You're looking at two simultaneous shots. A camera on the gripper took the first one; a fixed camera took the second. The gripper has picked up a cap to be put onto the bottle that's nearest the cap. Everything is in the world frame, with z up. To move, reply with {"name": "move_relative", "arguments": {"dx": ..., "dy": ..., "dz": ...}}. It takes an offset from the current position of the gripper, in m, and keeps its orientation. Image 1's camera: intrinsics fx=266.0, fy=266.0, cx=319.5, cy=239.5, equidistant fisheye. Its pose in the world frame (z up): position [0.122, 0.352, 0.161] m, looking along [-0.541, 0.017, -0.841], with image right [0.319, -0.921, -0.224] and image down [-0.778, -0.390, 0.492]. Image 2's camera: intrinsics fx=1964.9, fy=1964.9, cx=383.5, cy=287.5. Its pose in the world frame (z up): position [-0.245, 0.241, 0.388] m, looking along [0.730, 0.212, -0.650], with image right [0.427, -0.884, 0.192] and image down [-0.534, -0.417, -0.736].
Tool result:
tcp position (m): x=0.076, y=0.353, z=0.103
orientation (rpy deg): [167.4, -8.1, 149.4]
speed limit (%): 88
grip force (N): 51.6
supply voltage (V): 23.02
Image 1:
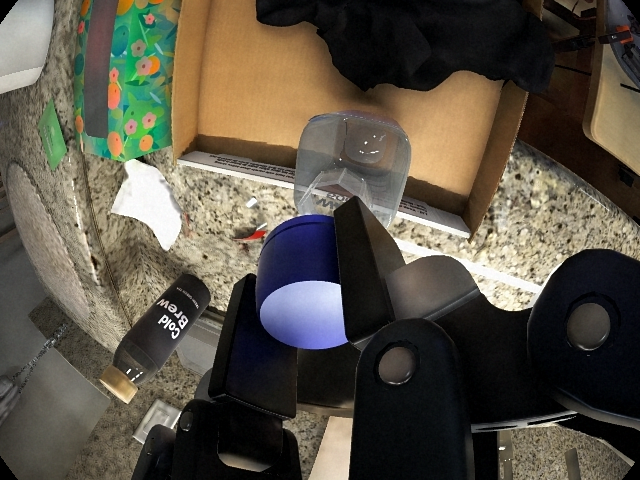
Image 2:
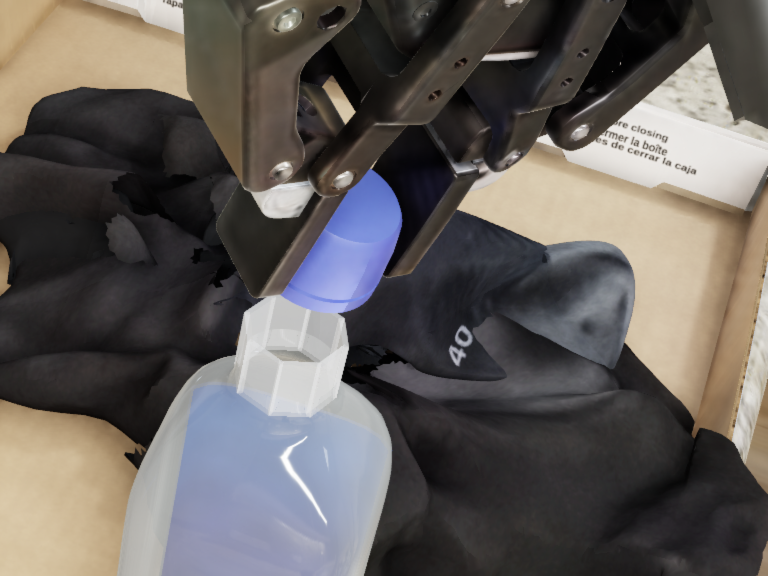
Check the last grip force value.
51.6 N
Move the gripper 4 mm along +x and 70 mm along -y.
{"name": "move_relative", "arguments": {"dx": 0.004, "dy": -0.070, "dz": 0.000}}
